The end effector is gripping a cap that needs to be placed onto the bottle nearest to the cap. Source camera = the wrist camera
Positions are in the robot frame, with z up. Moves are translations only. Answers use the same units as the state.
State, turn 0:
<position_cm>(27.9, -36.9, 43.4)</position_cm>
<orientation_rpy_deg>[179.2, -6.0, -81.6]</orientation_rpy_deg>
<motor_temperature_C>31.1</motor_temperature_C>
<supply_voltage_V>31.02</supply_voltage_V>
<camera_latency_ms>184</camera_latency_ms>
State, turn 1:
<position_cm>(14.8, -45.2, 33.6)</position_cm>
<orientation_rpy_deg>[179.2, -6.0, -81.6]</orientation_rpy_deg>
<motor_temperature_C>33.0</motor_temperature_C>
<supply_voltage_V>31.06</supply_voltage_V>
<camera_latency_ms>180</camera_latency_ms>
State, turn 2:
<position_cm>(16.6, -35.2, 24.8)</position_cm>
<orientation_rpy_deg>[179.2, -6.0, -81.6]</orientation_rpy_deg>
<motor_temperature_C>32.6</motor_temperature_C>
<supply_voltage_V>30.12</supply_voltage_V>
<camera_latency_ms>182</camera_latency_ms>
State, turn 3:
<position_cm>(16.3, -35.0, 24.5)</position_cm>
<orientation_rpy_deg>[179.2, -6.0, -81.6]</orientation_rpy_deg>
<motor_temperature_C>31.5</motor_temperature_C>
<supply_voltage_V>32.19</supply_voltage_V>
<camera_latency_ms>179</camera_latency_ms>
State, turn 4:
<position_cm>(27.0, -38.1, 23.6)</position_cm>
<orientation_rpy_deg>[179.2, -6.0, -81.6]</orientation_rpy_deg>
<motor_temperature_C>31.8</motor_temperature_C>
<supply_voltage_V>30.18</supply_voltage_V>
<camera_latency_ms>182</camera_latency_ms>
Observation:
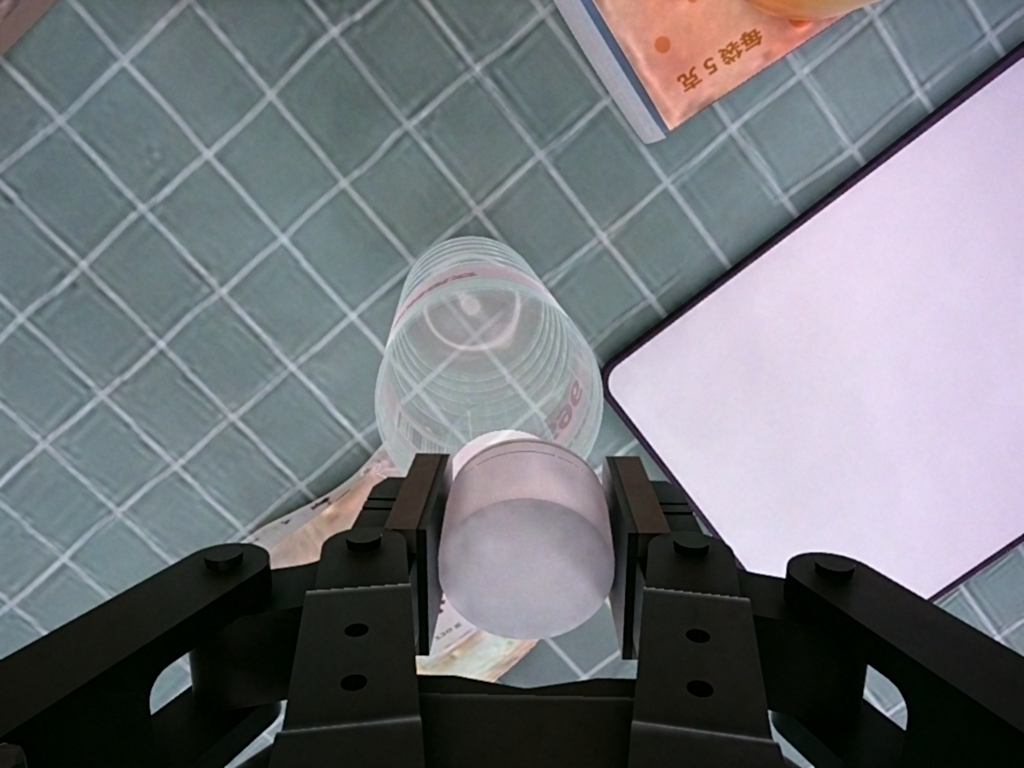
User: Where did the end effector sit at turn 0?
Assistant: (27.9, -36.9, 43.4)

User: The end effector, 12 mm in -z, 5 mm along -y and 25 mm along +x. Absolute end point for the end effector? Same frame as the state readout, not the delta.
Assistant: (29.5, -38.6, 22.4)
